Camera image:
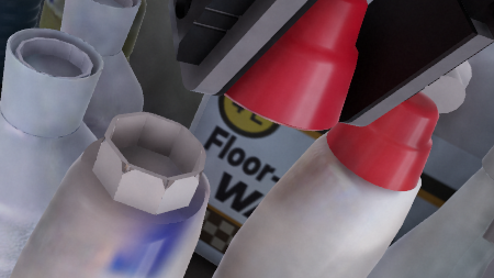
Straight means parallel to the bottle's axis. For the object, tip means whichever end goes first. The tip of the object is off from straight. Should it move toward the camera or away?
away

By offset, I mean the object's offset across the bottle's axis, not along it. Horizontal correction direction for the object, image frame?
left

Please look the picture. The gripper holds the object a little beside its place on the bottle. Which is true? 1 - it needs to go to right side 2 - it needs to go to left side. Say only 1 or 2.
2

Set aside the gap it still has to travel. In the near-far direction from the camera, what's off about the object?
It's too near the camera.

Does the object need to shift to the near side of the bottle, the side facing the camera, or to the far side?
far
